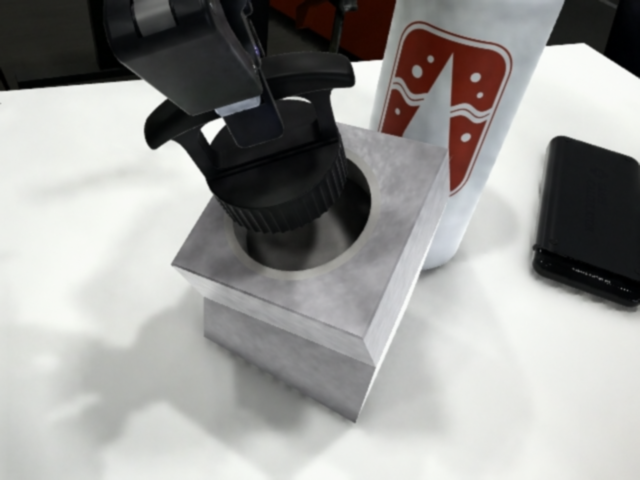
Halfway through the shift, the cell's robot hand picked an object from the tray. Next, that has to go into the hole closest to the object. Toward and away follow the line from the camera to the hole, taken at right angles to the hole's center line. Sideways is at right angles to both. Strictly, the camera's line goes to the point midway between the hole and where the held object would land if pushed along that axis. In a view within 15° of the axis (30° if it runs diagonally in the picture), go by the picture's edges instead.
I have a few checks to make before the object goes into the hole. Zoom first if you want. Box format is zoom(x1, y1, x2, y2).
zoom(110, 30, 430, 350)
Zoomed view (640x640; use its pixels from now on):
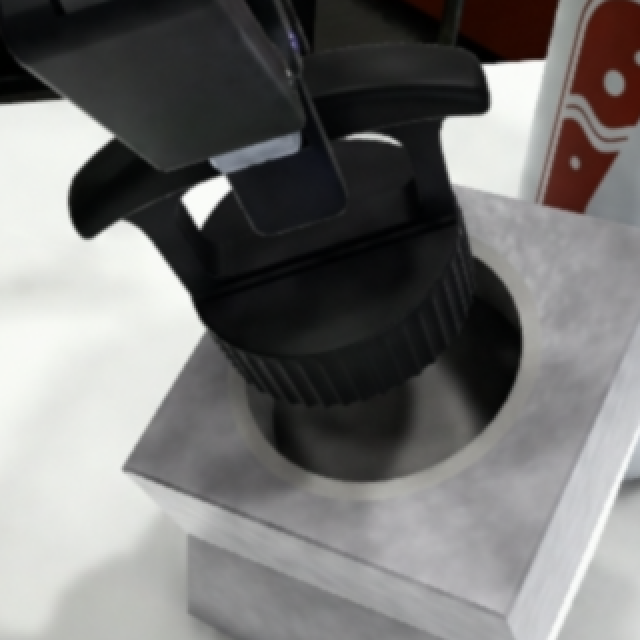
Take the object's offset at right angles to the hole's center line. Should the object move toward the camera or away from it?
toward
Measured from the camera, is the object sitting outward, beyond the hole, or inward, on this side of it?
Outward
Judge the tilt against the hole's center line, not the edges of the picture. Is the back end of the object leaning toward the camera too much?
No
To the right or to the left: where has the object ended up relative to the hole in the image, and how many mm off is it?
To the left, 2 mm
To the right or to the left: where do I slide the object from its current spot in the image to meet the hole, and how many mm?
To the right, 2 mm
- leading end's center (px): (346, 297)
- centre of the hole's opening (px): (380, 352)
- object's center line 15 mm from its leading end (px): (329, 259)
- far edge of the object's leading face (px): (307, 213)
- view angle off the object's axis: 42°
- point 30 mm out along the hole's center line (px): (348, 284)
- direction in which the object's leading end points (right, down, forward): [0.23, 0.52, 0.82]
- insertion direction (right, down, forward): [0.21, 0.47, 0.86]
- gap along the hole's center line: 4 mm
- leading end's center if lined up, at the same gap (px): (376, 344)
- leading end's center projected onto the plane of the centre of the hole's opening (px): (350, 305)
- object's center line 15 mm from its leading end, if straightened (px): (330, 263)
